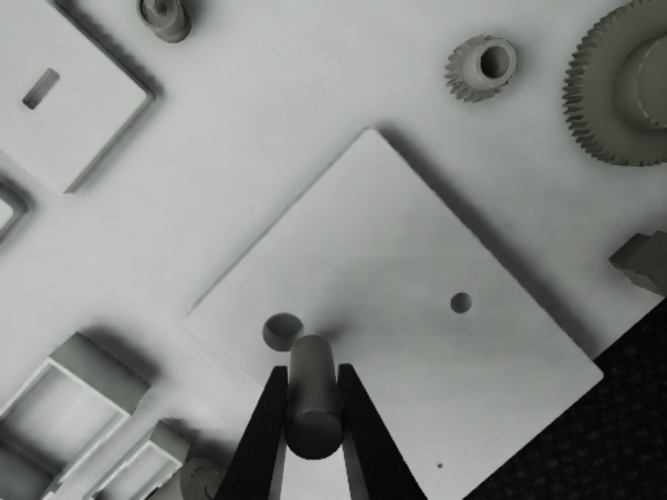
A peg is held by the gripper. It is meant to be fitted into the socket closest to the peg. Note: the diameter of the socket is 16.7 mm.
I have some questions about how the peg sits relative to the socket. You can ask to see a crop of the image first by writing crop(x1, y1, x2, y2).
crop(220, 300, 420, 500)
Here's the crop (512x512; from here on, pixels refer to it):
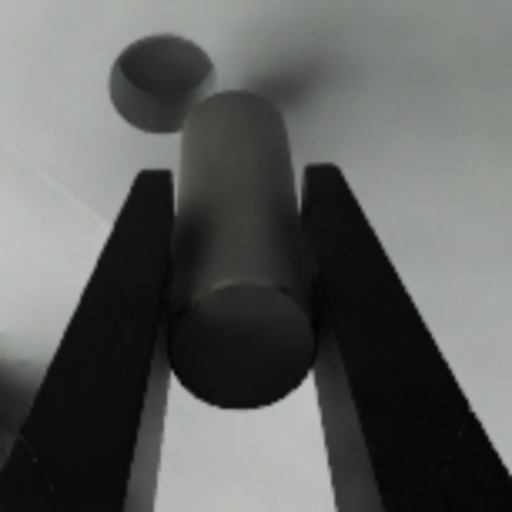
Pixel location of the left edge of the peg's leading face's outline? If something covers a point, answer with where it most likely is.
(180, 138)
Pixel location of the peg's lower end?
(234, 138)
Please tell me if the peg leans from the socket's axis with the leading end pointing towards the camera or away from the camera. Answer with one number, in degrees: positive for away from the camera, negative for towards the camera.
2
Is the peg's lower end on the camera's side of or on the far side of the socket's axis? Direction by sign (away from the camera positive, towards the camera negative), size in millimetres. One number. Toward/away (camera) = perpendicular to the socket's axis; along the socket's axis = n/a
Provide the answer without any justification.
5
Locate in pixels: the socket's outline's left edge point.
(108, 85)
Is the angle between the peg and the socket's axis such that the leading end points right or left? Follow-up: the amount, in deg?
right, 1°
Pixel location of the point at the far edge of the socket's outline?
(163, 134)
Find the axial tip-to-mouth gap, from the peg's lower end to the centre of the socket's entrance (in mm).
9 mm
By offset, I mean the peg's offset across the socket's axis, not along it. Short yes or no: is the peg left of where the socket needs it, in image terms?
No
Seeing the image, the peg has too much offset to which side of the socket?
The right
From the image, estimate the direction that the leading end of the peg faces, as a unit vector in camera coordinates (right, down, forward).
[-0.07, -0.21, 0.98]
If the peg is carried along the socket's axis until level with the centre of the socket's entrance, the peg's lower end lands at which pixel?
(232, 112)
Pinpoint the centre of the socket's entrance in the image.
(163, 85)
